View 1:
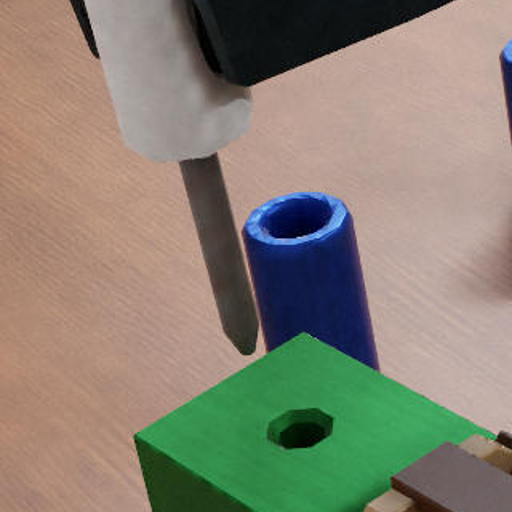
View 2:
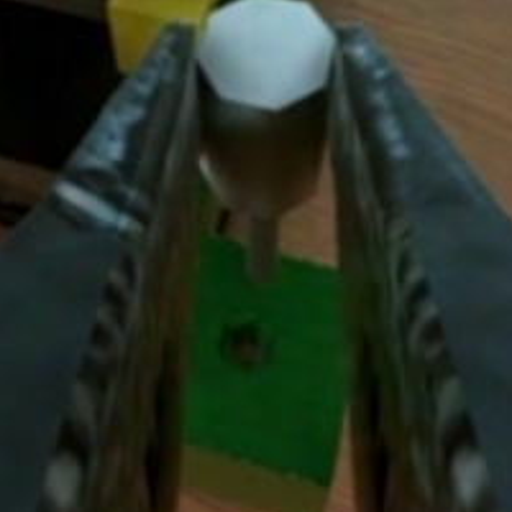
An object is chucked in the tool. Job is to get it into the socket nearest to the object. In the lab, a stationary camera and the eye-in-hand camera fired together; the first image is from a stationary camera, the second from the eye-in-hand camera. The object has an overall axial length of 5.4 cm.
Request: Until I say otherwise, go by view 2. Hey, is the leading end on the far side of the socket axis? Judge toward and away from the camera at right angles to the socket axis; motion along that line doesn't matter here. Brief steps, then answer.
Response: View 2: leading end at (261, 281), socket at (246, 342)
View 1: leading end at (248, 352), socket at (300, 428)
Let g be the gap along the axis, d the offset away from view 2's camera, and s the offset to the right in view 2
s ≈ 2.1 mm
In view 2 it looks 7.5 mm out along the axis: 0.3 g + 0.95 d - 0.02 s = 7.5
In view 1 it looks 9.9 mm out along the axis: 0.81 g - 0.43 d + 0.39 s = 9.9
Solving: g = 13.2 mm, d = 3.8 mm
So: yes
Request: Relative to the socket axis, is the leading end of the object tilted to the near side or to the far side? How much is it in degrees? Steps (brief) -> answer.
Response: Leading end at (261, 281)
50 mm back along its center line: (265, 70)
If it were straight, that would be at (268, 94)
The difference has a component of 24.7 px to the far side
At about 8.39 px/mm, that's 24.7 / 8.39 = 2.9 mm
Its top leans asin(2.9 / 50) = 3° that way, so its leading end points to the near side
So: 3° to the near side
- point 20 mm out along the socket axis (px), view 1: (272, 291)
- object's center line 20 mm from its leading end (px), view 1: (212, 214)
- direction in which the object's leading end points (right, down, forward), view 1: [0.24, 0.80, 0.55]
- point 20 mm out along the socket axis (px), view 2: (246, 291)
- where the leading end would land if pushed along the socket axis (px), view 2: (260, 315)
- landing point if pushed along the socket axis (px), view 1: (267, 441)
